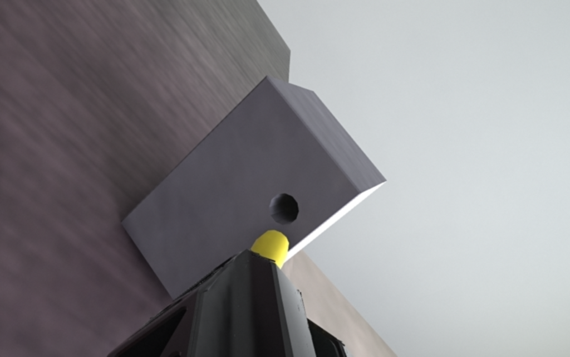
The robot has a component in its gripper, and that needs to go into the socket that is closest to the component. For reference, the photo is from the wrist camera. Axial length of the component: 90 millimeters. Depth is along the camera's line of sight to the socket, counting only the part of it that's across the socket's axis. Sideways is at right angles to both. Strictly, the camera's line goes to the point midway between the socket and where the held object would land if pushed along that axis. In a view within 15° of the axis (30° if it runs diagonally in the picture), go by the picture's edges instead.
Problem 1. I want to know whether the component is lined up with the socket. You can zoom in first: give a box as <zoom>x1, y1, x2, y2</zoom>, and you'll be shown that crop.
<zoom>250, 160, 370, 280</zoom>
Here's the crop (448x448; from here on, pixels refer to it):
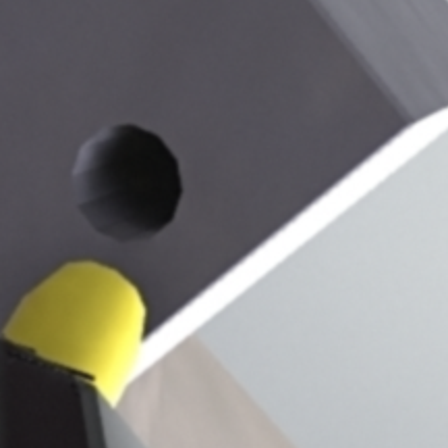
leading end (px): (97, 301)
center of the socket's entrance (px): (126, 183)
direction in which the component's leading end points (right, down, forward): [0.36, -0.54, 0.76]
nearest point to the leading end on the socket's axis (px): (12, 224)
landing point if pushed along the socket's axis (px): (200, 247)
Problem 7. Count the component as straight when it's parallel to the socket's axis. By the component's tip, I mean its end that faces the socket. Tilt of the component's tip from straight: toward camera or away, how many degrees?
Toward, 16°
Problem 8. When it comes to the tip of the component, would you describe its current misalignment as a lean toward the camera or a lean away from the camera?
Toward
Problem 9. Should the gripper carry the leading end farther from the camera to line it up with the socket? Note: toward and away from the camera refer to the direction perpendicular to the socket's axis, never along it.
yes
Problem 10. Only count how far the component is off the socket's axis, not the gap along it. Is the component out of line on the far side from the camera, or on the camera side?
On the camera side, 3.5 mm.
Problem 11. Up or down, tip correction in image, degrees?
Down 25°
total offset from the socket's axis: 7.7 mm
